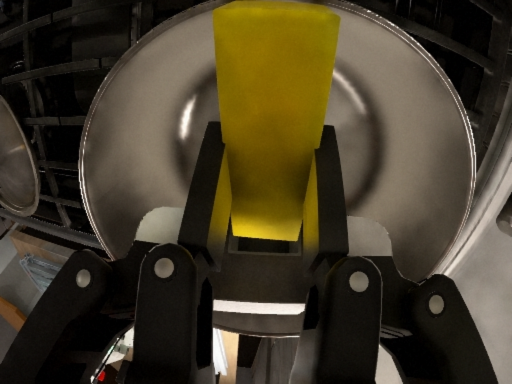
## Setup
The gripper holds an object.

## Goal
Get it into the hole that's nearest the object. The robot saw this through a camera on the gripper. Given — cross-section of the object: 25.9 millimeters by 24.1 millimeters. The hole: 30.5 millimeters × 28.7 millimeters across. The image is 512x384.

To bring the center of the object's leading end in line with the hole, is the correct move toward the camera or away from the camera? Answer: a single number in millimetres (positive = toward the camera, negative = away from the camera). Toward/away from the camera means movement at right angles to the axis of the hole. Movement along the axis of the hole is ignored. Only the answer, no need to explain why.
-1.9
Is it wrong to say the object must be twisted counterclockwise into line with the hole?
No
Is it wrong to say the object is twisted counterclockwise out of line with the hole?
Yes
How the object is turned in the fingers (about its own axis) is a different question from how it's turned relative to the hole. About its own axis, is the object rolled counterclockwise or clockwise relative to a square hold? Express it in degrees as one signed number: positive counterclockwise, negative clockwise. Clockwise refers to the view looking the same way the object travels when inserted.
-1.3
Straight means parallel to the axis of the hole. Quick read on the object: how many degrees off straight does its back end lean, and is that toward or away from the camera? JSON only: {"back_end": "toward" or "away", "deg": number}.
{"back_end": "away", "deg": 10.2}
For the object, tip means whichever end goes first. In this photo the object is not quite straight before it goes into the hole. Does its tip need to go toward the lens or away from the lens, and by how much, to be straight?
Away from the lens, 10.2°
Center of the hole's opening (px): [265, 223]
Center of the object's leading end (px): [267, 215]
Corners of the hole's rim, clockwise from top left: [236, 196], [296, 198], [298, 253], [230, 250]
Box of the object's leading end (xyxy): [232, 192, 297, 242]
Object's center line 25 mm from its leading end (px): [270, 172]
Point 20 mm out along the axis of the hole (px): [267, 202]
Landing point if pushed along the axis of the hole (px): [266, 227]
